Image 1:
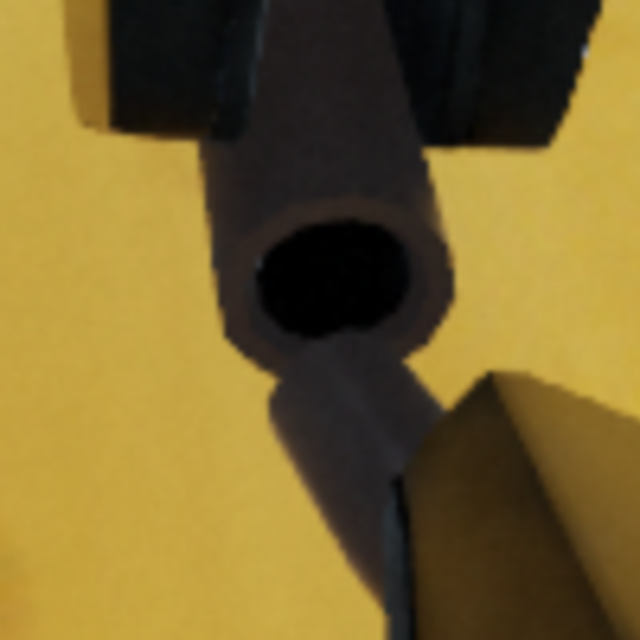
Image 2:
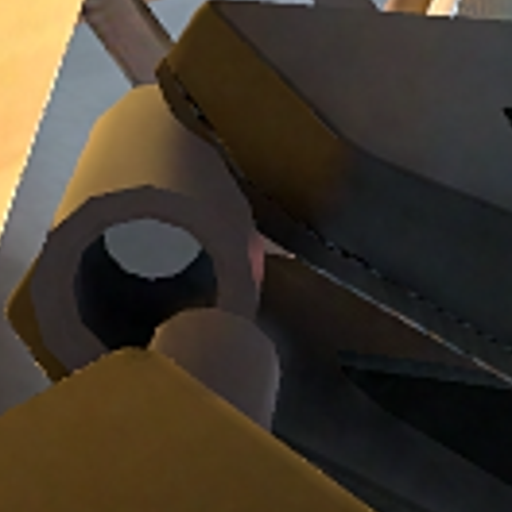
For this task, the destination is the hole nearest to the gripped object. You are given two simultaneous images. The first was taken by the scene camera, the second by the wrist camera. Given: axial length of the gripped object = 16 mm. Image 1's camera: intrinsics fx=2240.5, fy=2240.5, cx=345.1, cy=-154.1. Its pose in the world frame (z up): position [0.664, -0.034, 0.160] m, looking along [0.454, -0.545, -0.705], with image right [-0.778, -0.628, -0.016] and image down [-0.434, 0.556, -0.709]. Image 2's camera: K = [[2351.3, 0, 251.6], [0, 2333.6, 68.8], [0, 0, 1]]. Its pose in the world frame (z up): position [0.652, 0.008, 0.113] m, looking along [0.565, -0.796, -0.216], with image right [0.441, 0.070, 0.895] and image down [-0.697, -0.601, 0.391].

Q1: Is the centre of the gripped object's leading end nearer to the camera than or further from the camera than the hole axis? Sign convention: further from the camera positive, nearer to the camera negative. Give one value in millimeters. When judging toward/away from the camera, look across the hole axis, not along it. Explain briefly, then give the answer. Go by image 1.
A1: Image 1: leading end at (332, 388), hole at (337, 291)
Image 2: leading end at (213, 362), hole at (144, 295)
Let g be the gap along the axis, d the offset away from image 1's camera, and s the offset to the right in image 1
s ≈ -0.7 mm
In image 1 it looks 2.9 mm out along the axis: 0.66 g + 0.75 d = 2.9
In image 2 it looks 2.9 mm across the axis (right is positive): -1.0 d - 0.03 s = 2.9
Solving: g = 7.7 mm, d = -2.9 mm
=> -2.9
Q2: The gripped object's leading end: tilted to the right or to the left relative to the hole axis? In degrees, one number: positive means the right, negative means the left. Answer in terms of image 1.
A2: -20
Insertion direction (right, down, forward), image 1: [-0.11, -0.50, 0.86]
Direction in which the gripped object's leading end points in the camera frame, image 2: [0.16, -0.48, 0.86]
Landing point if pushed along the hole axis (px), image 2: (223, 301)
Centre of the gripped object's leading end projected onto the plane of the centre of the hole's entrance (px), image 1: (309, 230)
